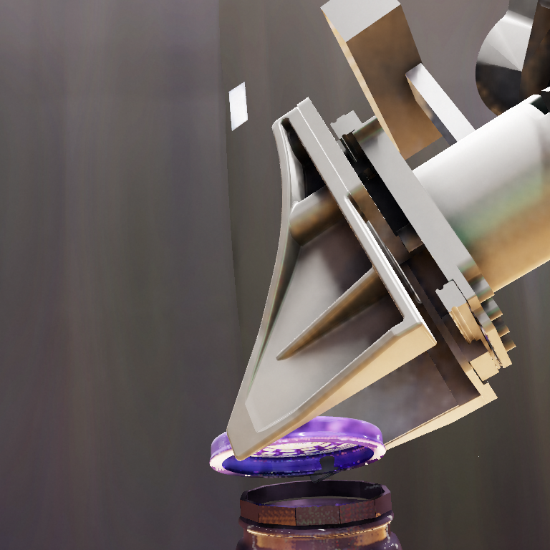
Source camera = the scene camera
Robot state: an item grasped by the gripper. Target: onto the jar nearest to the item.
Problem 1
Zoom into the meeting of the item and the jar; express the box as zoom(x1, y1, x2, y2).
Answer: zoom(140, 240, 450, 550)
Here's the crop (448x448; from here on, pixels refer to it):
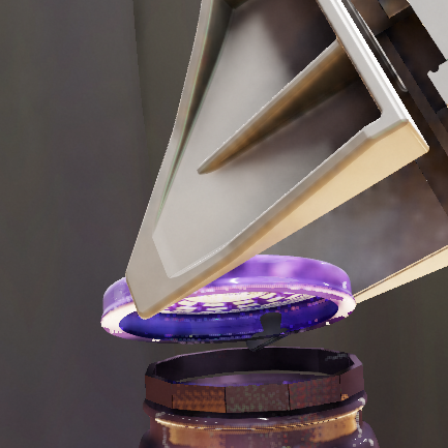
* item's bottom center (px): (228, 318)
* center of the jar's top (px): (251, 363)
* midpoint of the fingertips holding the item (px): (192, 315)
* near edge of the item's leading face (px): (224, 288)
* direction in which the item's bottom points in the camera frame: [0.06, 0.88, -0.46]
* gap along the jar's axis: 14.1 mm
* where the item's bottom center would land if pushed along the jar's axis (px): (231, 374)
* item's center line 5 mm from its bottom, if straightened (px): (227, 299)
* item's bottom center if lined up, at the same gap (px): (248, 311)
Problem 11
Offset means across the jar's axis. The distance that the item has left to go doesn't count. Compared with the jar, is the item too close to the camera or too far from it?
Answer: Too close
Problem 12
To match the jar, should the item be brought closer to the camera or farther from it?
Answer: Farther
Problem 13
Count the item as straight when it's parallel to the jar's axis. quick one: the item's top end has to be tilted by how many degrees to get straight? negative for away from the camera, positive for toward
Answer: +19°
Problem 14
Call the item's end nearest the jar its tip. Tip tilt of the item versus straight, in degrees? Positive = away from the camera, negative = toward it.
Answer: -19°
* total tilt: 19 degrees
